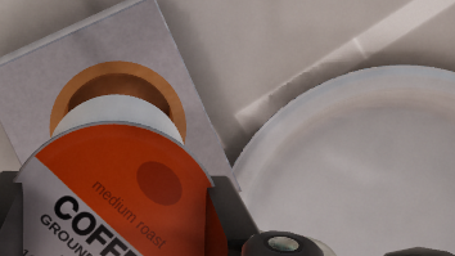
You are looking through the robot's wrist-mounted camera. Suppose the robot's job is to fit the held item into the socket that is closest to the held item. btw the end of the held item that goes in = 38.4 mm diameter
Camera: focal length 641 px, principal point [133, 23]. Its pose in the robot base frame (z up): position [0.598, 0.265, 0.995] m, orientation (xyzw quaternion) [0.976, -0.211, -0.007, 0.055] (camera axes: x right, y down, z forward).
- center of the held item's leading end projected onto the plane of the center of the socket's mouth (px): [119, 106]
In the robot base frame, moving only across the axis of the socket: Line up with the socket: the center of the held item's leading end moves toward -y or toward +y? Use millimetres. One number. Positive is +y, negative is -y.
-7.6
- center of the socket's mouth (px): [117, 128]
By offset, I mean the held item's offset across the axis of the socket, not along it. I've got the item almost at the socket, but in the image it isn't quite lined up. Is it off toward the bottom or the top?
top
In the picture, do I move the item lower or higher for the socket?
Move it lower in the picture.
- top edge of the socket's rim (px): [117, 72]
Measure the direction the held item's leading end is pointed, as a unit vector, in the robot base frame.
[-0.01, -0.01, -1.00]
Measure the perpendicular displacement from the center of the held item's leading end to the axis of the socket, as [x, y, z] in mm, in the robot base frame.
[-4.0, -7.6, 0.0]
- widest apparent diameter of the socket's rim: 113 px
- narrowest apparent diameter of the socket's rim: 109 px
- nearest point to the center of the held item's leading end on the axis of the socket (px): [114, 192]
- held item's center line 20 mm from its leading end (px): [115, 187]
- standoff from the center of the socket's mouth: 64.5 mm
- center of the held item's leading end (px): [116, 162]
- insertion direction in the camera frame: [-0.01, -0.11, 0.99]
